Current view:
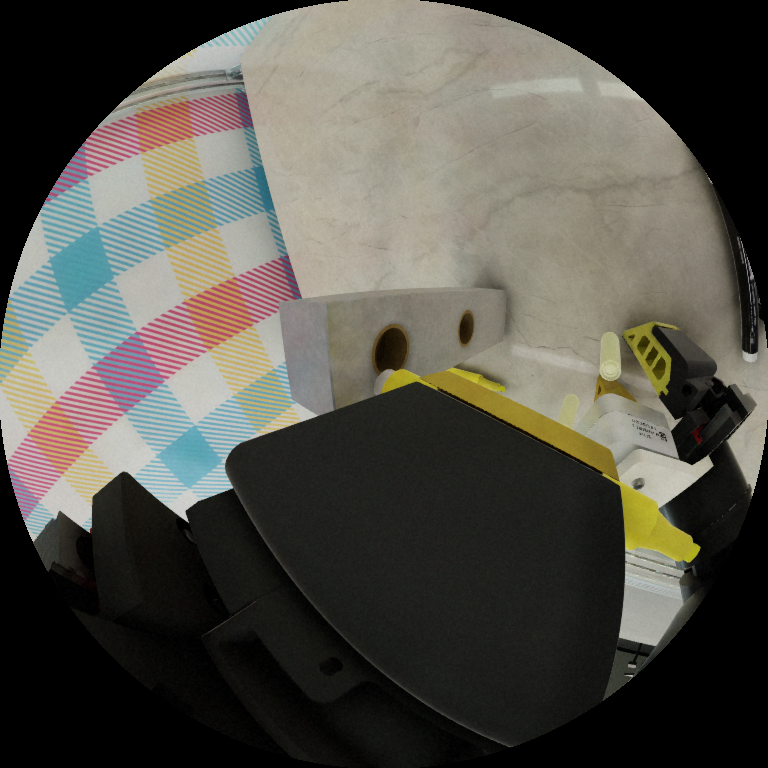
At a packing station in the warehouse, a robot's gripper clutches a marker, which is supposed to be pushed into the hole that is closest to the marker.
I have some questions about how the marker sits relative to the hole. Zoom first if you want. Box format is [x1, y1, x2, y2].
[260, 250, 460, 450]
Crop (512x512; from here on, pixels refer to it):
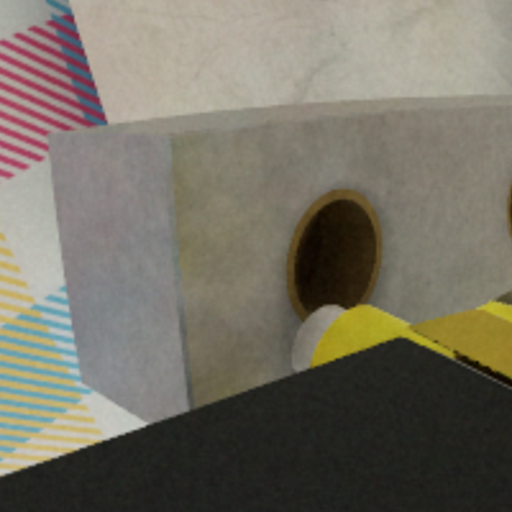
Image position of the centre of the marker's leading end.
(318, 340)
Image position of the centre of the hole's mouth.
(337, 260)
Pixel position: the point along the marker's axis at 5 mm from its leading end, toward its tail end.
(344, 354)
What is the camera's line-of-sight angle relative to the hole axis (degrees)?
50°
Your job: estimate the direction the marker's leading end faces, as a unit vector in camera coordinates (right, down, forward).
[-0.70, -0.39, 0.60]
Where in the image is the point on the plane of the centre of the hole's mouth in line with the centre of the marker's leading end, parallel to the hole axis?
(308, 337)
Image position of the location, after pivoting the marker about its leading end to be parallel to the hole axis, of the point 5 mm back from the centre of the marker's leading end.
(345, 349)
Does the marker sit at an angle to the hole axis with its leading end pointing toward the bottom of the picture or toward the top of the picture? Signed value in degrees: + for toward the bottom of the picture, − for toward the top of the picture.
-8
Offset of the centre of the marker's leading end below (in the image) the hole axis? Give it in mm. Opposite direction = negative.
11.9
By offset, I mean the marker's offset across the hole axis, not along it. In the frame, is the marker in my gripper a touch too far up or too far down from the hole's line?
down
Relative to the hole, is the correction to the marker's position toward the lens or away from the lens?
Away from the lens
